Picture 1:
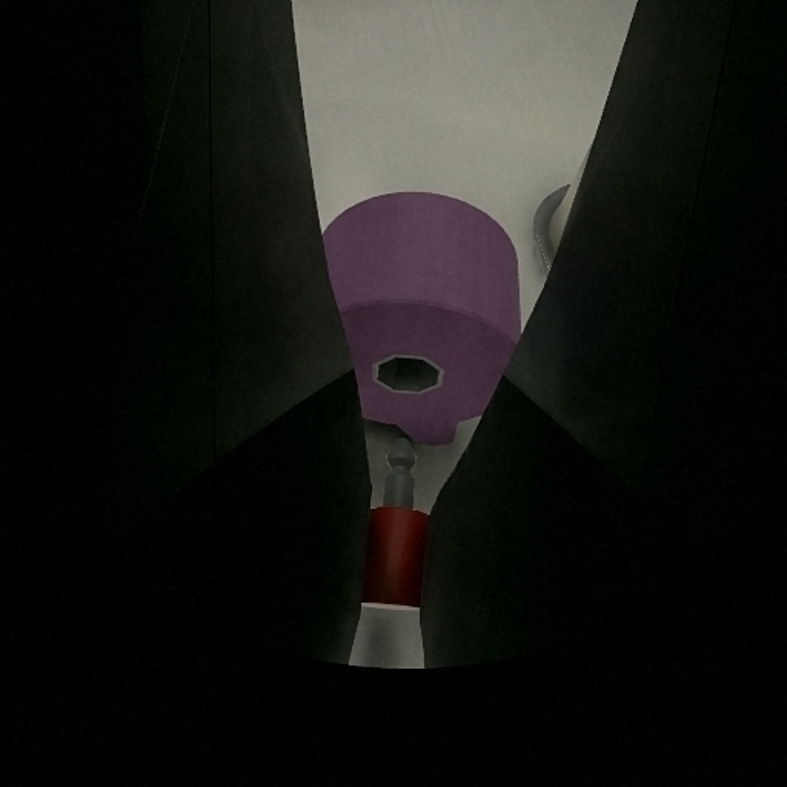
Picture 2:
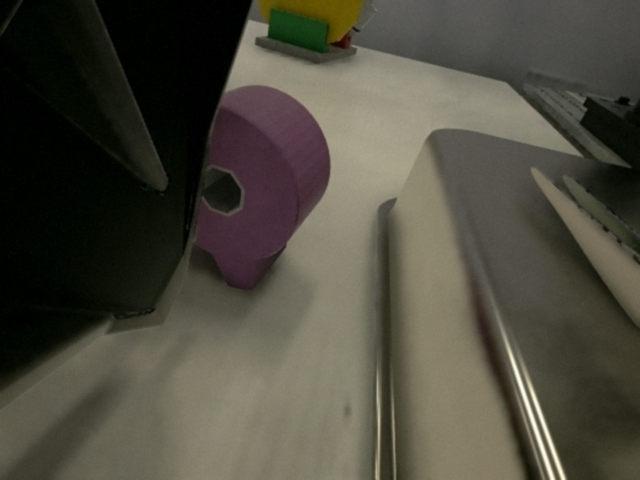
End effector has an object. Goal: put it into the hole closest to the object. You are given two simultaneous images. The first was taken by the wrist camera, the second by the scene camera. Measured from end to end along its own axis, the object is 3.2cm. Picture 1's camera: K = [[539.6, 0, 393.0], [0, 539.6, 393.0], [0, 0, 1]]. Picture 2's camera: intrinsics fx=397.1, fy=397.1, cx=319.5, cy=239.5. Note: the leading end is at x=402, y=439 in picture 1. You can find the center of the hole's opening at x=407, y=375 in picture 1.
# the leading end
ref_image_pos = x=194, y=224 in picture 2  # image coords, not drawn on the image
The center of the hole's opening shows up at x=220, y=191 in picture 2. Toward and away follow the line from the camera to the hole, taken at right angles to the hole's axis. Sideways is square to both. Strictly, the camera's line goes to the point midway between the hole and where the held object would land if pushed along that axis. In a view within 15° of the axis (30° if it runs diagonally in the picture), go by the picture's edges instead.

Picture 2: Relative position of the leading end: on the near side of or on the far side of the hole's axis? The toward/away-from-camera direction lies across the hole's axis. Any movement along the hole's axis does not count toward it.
far side

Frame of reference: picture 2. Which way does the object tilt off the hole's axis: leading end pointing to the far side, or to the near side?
near side

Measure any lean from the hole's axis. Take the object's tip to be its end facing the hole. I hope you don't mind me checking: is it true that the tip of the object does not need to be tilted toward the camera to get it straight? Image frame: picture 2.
Yes
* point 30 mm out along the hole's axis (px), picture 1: x=396, y=517
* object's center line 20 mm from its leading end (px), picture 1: x=394, y=540
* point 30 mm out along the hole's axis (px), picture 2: x=146, y=245
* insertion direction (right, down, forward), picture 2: [0.32, -0.49, 0.81]
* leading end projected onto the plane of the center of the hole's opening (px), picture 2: x=219, y=204
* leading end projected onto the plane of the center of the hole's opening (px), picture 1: x=407, y=386

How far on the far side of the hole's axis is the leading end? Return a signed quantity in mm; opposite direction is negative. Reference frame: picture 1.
4

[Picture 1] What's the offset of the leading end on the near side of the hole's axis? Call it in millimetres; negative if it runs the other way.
-4
